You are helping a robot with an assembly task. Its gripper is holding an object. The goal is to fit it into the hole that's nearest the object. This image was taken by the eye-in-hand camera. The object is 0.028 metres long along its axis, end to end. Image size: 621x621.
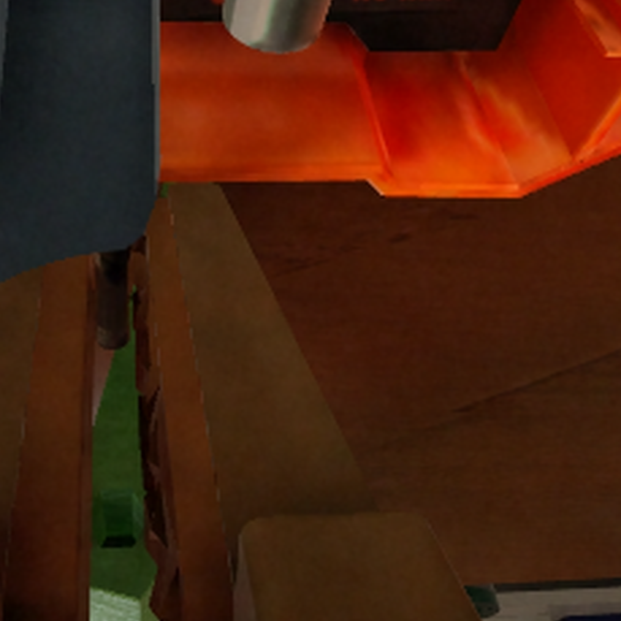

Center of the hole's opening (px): [116, 517]
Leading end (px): [113, 341]
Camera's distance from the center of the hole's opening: 8.2 cm
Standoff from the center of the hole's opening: 19 mm
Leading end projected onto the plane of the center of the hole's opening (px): [118, 427]
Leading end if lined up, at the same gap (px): [110, 444]
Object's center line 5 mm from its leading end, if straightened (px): [111, 312]
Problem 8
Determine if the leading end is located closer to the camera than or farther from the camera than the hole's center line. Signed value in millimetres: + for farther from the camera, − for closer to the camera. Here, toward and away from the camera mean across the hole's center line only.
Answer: 8
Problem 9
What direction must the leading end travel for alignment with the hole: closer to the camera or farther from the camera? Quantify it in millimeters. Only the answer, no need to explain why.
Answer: 8 mm closer
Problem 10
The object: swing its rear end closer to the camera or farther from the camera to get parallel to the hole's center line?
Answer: Closer
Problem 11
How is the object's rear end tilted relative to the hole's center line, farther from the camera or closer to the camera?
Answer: Farther
